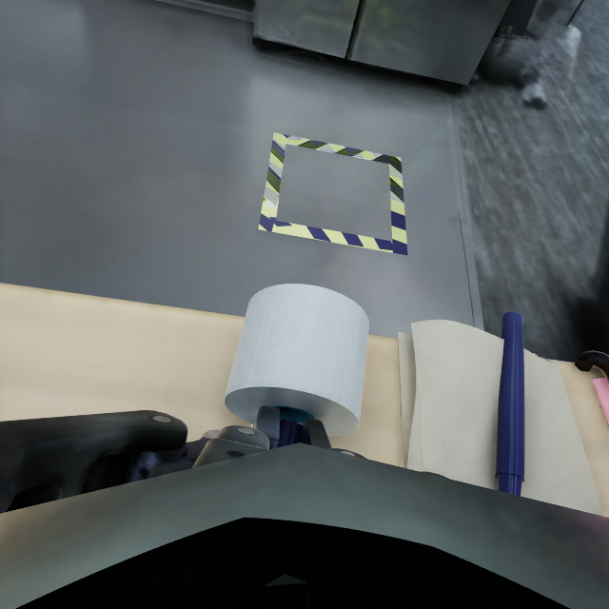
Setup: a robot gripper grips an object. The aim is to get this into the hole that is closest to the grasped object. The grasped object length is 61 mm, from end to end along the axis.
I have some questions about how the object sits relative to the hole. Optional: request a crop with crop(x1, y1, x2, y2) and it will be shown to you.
crop(240, 390, 340, 490)
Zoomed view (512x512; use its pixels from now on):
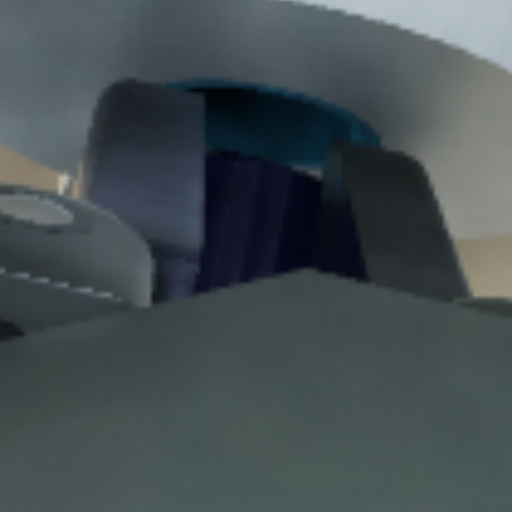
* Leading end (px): (250, 182)
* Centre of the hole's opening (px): (261, 125)
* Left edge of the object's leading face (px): (159, 165)
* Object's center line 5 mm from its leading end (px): (236, 260)
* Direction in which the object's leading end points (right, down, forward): [0.16, -0.85, 0.50]
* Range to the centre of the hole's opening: 15.8 cm
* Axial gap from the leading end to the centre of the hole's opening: 3 mm
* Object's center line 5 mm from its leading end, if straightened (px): (236, 260)
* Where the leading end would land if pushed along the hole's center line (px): (258, 140)

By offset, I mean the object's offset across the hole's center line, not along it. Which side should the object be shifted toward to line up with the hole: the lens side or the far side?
the lens side

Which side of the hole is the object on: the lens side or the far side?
the far side

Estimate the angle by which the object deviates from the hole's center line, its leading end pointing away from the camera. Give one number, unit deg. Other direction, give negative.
-2
